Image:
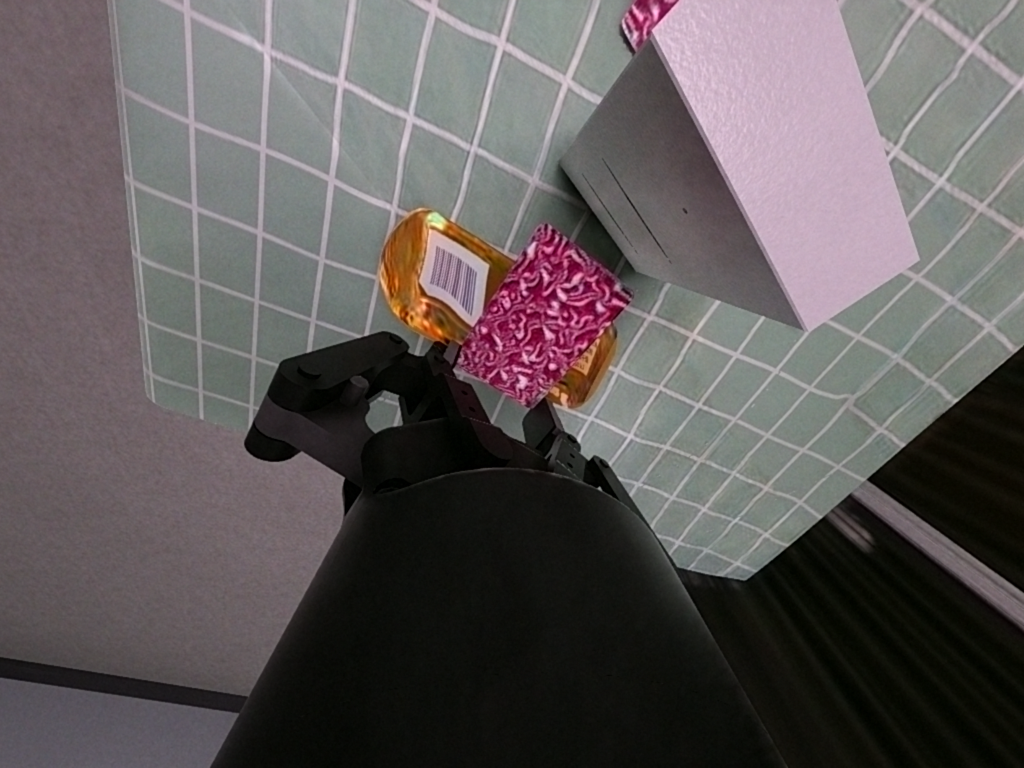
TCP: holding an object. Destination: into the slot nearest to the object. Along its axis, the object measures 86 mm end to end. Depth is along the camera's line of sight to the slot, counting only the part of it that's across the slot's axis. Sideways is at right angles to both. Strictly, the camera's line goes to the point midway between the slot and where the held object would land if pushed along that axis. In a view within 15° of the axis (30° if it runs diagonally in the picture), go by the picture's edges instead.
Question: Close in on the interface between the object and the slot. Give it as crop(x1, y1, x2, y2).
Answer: crop(330, 80, 690, 440)
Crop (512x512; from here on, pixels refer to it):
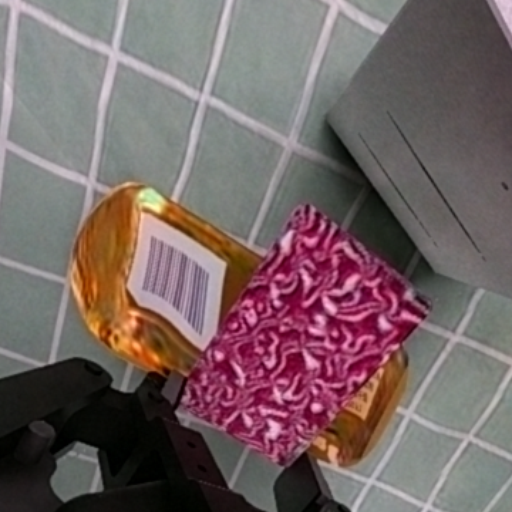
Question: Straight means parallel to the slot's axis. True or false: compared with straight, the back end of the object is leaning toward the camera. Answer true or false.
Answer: false
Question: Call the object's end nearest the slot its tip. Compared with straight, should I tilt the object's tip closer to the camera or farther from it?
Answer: Farther from the camera.
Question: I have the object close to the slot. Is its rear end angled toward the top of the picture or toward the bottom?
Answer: Bottom
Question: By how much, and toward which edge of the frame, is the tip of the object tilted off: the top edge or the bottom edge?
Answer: 11° toward the top edge
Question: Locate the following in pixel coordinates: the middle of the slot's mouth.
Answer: (439, 192)
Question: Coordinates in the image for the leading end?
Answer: (373, 253)
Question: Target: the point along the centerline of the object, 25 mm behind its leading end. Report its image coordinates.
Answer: (324, 316)
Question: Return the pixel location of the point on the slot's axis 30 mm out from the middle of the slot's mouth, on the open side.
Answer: (361, 262)
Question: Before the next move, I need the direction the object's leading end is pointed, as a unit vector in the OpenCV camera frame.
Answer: [0.55, -0.69, -0.47]
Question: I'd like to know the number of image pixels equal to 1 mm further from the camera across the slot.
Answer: 1.0
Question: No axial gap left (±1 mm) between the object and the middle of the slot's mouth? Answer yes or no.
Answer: no
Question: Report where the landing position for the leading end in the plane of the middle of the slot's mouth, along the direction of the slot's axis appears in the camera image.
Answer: (441, 191)
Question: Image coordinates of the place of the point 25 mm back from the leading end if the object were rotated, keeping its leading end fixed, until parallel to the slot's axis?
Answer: (313, 307)
